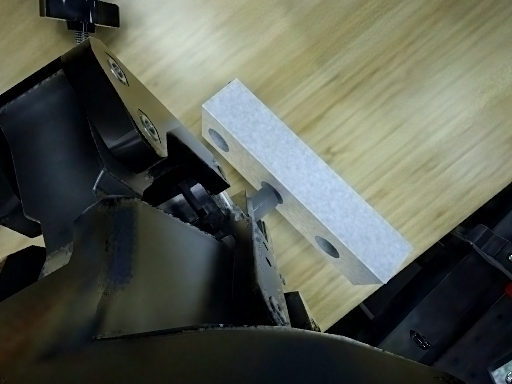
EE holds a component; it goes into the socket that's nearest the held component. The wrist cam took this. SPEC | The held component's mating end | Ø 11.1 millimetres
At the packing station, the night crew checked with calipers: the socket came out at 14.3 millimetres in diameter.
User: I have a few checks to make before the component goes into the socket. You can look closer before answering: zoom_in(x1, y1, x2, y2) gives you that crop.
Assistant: zoom_in(220, 140, 320, 240)
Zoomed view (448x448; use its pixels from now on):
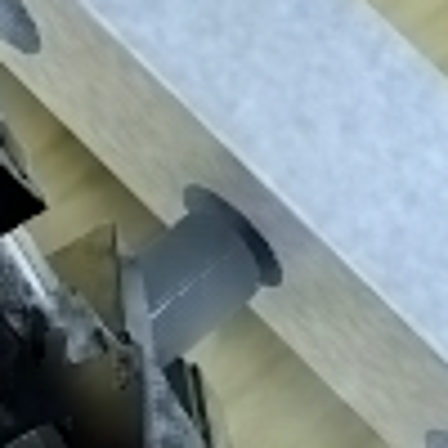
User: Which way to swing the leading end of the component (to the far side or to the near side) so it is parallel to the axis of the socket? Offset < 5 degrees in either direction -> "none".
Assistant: near side
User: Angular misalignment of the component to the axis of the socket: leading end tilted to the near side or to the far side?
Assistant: far side
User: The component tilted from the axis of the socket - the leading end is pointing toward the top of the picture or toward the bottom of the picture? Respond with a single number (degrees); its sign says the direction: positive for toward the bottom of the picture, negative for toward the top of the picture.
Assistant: 5
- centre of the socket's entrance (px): (231, 236)
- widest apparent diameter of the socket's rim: 136 px
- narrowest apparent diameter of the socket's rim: 45 px
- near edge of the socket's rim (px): (248, 220)
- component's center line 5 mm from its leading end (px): (190, 279)
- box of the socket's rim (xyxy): [182, 184, 282, 287]
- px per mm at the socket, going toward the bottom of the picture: 9.5
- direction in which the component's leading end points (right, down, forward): [0.70, -0.55, 0.46]
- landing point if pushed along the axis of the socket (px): (237, 239)
